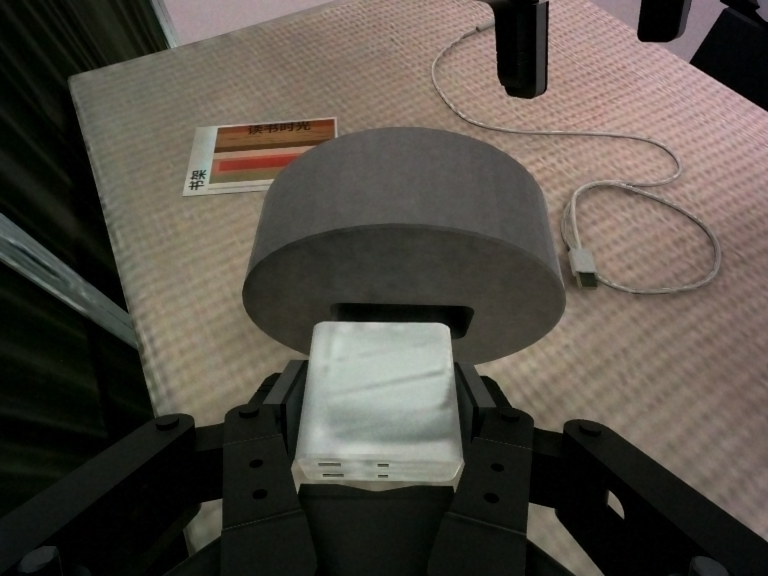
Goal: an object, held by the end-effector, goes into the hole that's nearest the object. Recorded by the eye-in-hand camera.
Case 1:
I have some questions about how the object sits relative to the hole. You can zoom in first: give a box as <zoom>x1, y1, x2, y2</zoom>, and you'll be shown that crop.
<zoom>210, 180, 530, 500</zoom>
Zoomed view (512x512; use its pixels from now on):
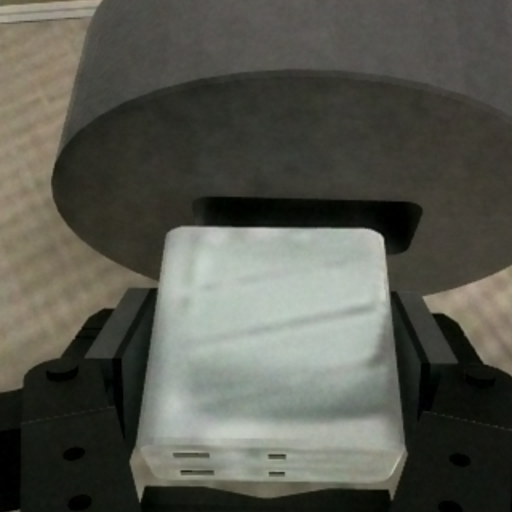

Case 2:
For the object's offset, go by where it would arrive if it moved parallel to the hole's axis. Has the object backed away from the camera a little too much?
No

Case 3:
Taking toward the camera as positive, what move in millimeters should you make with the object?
-3 mm

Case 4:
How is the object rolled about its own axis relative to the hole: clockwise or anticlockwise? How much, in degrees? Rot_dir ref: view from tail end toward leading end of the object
0.7° clockwise

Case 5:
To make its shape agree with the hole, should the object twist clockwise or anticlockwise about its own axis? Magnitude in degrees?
0.7° anticlockwise

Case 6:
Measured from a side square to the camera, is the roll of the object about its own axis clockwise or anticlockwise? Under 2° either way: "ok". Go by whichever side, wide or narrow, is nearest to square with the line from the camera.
ok

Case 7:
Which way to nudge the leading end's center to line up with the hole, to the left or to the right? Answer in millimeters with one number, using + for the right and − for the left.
8

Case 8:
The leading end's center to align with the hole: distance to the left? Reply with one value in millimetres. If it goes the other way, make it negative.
-8

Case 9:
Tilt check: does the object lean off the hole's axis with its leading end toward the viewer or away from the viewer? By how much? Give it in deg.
8.8° away

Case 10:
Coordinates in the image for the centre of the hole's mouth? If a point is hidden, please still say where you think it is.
(305, 227)

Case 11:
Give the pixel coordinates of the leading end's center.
(274, 255)

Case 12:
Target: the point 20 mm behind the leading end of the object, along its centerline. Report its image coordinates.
(273, 329)

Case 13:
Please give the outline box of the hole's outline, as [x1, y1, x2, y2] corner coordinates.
[188, 195, 427, 255]

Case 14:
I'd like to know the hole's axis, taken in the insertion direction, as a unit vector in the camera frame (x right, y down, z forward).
[0.04, -0.86, 0.50]

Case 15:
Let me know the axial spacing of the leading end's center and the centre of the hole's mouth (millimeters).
9

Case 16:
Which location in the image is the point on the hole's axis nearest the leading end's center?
(304, 261)

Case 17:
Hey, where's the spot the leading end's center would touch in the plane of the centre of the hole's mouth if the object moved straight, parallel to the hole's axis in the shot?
(276, 221)

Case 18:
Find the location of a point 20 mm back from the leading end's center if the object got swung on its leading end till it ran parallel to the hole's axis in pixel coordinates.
(271, 334)
